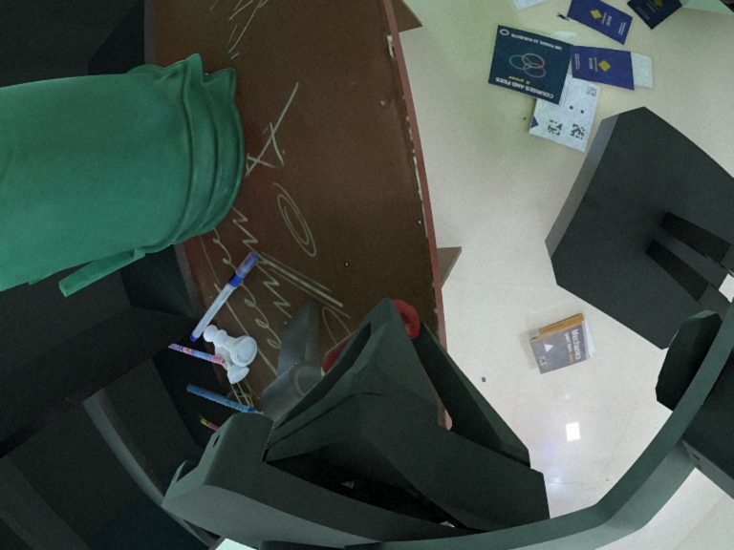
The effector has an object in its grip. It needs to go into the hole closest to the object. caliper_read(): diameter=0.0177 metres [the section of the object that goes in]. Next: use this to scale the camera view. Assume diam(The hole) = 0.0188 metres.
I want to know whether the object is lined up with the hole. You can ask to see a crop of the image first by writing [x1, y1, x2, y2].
[250, 320, 350, 420]
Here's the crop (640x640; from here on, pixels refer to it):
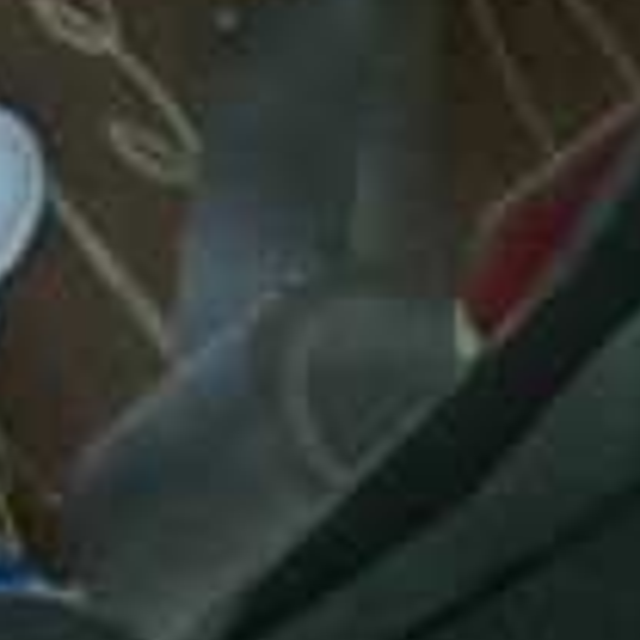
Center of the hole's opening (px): (394, 404)
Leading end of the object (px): (494, 331)
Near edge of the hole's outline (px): (328, 450)
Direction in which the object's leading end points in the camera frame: [-0.60, 0.55, 0.58]
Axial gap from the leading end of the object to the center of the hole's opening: 22.1 mm
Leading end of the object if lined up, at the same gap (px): (521, 315)
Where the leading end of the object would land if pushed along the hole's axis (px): (367, 420)

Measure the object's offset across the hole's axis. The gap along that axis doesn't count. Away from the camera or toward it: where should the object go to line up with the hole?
Away from it

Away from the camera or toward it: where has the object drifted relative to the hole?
Toward it
